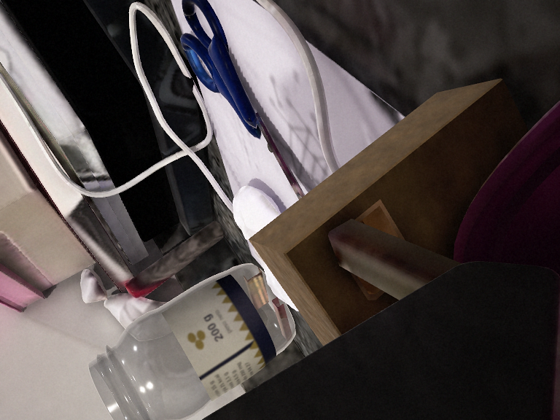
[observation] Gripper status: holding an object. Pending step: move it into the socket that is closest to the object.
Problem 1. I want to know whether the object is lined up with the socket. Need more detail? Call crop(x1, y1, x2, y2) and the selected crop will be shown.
crop(220, 140, 500, 420)
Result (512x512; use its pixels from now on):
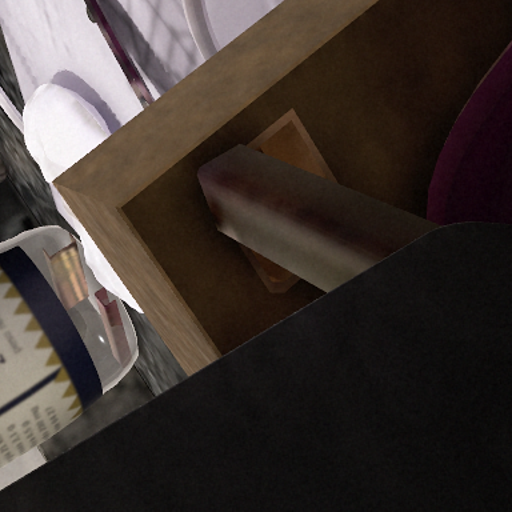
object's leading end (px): (229, 189)
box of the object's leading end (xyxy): [194, 143, 262, 234]
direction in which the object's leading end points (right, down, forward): [-0.41, -0.20, 0.89]
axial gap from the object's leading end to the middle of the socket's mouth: 1 mm
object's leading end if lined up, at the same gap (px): (291, 206)
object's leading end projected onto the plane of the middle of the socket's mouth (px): (223, 187)
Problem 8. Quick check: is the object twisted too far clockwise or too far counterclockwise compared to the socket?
clockwise
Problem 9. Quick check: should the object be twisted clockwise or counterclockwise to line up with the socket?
counterclockwise
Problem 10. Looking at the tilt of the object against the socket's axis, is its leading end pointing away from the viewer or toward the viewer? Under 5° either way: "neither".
toward
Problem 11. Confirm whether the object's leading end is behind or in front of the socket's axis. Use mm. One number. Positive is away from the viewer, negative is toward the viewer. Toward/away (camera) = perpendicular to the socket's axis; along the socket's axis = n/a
-7
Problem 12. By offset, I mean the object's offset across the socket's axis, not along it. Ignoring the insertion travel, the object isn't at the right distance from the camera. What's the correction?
Move it farther from the camera.
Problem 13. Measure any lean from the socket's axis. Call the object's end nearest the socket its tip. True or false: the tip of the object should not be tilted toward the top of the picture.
True
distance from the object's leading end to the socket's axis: 7 mm
